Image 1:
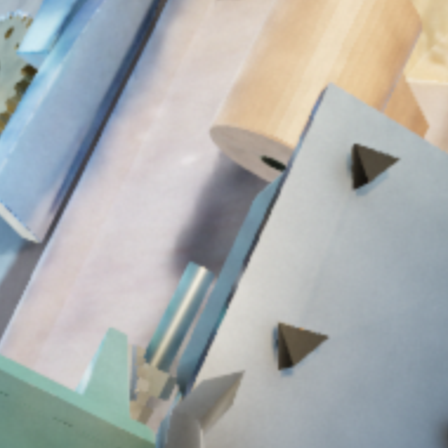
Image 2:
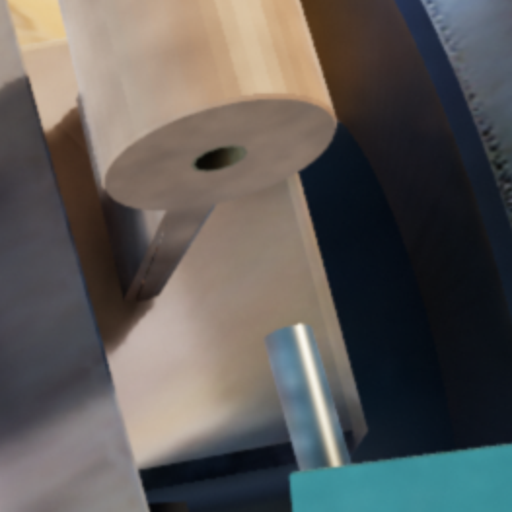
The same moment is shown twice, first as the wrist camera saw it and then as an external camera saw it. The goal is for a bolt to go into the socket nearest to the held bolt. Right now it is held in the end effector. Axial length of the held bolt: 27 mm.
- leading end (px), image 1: [202, 268]
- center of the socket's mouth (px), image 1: [274, 164]
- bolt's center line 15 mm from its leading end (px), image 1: [169, 335]
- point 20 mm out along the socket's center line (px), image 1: [233, 247]
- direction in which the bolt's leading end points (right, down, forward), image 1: [0.44, -0.90, 0.09]
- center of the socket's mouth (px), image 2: [219, 158]
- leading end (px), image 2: [287, 333]
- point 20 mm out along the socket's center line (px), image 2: [257, 296]
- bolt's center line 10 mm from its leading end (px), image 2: [309, 411]
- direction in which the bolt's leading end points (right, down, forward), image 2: [-0.19, -0.92, 0.34]
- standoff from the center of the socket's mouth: 2.75 cm
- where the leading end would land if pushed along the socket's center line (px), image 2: [232, 135]
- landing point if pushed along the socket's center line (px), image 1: [261, 149]
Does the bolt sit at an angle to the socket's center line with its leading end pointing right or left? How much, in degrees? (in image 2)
0°
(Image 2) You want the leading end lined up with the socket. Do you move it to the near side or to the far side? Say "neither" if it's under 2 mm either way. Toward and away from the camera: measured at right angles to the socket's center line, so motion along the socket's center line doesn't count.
far side
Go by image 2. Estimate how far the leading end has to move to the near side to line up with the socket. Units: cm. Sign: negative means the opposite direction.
-0.61
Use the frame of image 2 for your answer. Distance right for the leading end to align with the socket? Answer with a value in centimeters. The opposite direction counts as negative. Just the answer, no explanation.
-0.24
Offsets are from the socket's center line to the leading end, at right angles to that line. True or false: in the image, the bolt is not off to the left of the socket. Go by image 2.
True
